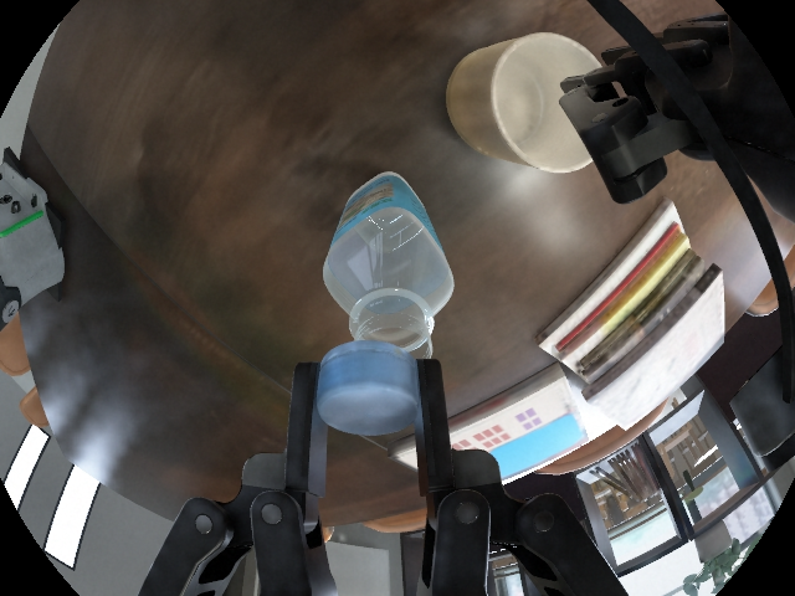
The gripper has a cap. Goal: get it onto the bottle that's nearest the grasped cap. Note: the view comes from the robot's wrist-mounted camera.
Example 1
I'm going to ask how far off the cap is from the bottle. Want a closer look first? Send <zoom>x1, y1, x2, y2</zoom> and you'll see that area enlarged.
<zoom>220, 240, 450, 470</zoom>
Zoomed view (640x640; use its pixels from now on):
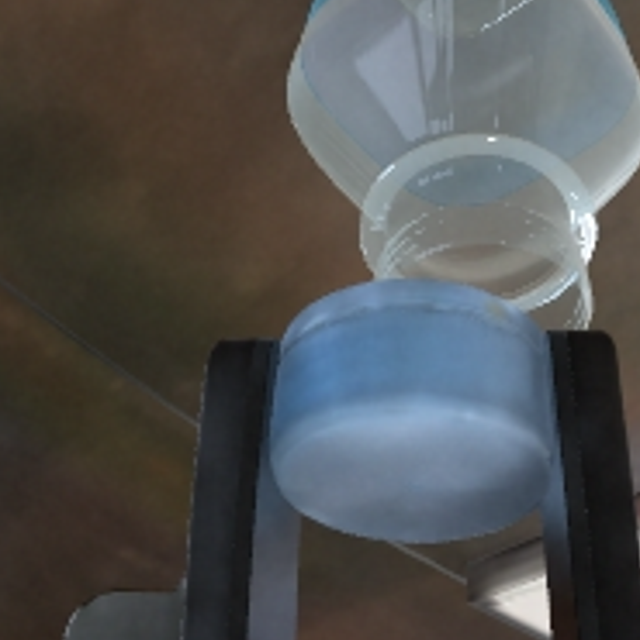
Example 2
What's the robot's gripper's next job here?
Swing the cap's tail end 5 degrees toward the viewer, pivoting on its leading end. Move the cap 8 mm to the right and 1 mm away from the viewer. Then guide it straight on.
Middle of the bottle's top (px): (482, 320)
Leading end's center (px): (415, 366)
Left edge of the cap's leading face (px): (280, 364)
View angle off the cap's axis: 54 degrees
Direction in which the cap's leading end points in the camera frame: [-0.04, -0.63, 0.77]
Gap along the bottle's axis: 8 mm
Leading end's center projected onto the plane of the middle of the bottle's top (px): (416, 317)
